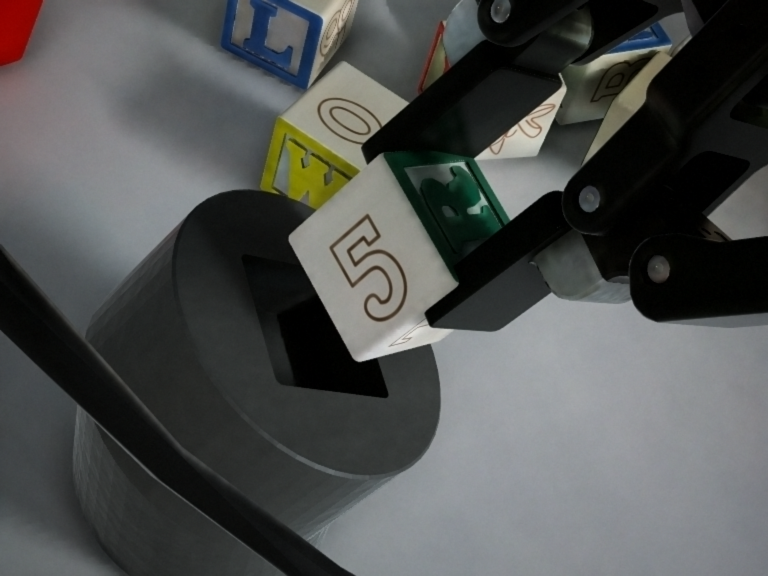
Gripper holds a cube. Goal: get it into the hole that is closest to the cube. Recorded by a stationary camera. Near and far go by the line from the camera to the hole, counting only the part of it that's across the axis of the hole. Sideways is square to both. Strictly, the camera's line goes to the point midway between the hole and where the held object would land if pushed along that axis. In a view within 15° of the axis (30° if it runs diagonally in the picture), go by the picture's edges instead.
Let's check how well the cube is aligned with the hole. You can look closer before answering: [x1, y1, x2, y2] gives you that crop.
[170, 180, 540, 550]
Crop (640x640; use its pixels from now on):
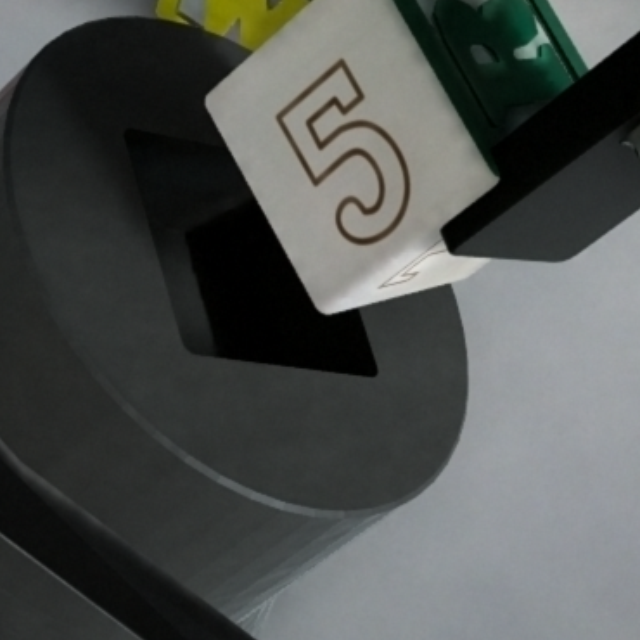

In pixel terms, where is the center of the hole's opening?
(252, 253)

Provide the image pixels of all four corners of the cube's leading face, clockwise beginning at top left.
(197, 98), (351, 74), (467, 279), (319, 321)

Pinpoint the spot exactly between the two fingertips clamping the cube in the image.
(447, 106)

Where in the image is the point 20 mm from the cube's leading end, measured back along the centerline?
(445, 104)

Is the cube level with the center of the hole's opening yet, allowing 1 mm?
No

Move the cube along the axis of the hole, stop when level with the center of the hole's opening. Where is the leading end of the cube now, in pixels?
(269, 248)

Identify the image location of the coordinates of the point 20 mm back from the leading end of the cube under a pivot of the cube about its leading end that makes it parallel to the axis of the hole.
(443, 101)

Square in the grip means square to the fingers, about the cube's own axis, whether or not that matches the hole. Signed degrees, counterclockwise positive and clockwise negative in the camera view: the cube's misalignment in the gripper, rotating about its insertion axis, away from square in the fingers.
13°

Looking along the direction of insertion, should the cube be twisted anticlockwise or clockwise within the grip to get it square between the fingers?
clockwise

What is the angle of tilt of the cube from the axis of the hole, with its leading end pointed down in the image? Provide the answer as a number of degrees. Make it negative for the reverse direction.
-1

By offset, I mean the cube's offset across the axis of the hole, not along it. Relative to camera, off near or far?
Far

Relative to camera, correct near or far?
Near

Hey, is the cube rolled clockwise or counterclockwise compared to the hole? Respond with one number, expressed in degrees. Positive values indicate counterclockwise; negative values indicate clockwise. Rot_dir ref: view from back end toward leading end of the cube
18

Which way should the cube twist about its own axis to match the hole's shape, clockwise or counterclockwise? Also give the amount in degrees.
Clockwise, 18 deg

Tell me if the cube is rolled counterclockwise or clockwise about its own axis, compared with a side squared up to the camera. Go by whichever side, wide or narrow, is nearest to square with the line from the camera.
Clockwise

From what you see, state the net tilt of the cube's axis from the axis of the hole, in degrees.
1 deg
